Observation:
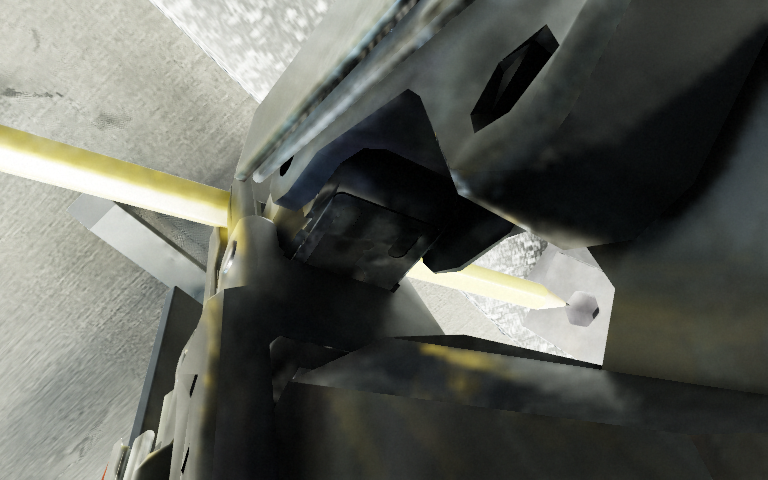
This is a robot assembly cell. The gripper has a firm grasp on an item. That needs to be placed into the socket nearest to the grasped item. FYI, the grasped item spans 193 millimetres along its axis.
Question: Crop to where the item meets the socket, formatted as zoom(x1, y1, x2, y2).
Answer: zoom(480, 230, 630, 380)
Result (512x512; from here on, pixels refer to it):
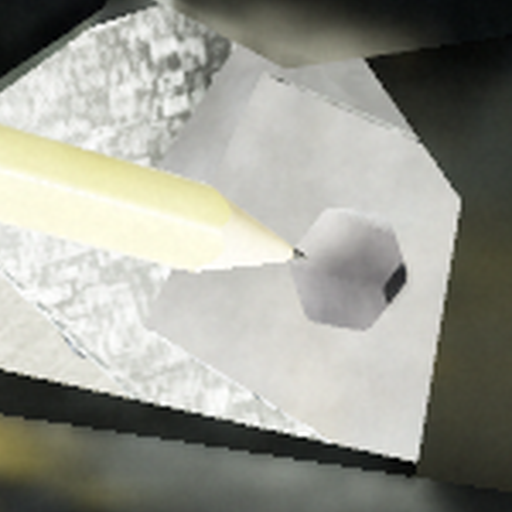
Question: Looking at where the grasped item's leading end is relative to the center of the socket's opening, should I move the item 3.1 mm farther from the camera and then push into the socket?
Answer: No. That move goes the wrong way. Tilt the item's rear end 6.8° closer to the camera, pivoting on its leading end. Shift the item 3.1 mm closer to the camera. Then push it straight in.
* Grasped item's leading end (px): (307, 258)
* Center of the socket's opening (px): (346, 268)
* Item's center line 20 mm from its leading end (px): (155, 216)
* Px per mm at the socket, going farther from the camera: 10.1
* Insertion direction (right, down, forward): [0.75, 0.24, 0.61]
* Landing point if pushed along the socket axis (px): (316, 261)
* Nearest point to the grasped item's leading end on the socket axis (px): (337, 265)
